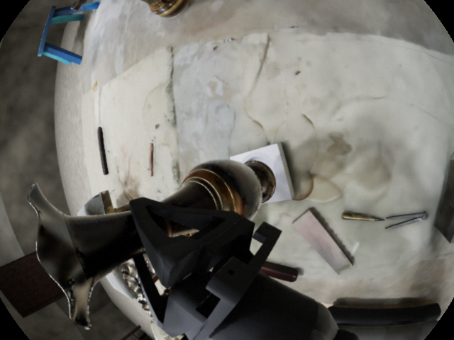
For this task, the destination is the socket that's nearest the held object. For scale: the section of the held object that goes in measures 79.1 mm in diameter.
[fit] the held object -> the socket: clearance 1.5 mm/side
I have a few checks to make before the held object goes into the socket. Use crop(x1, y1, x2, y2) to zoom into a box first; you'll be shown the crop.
crop(110, 90, 340, 320)
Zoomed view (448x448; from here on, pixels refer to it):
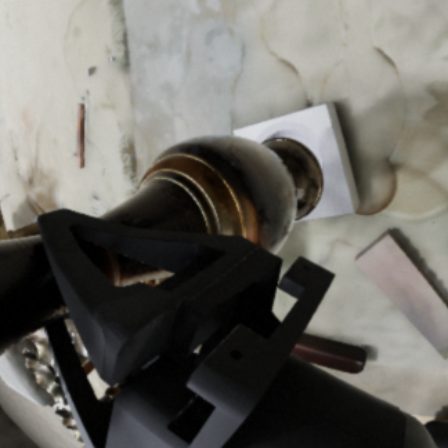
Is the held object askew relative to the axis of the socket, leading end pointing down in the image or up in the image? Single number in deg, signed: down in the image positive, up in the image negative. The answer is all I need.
5
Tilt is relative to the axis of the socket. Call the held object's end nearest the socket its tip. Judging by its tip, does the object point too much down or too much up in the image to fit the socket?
down
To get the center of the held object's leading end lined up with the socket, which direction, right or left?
Left
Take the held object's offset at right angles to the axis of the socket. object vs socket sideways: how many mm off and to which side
27.2 mm, right
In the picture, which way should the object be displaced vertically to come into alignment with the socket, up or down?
Down
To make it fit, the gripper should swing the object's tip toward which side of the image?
Left
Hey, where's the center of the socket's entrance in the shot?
(289, 163)
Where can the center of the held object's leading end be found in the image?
(283, 179)
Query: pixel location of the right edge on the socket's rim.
(322, 167)
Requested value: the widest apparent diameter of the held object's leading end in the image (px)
84 px
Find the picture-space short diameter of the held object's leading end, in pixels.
76 px
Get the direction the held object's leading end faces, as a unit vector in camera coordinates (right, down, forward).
[0.54, -0.12, 0.83]
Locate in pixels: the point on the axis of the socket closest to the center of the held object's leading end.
(256, 187)
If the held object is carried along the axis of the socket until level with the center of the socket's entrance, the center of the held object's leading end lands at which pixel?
(311, 156)
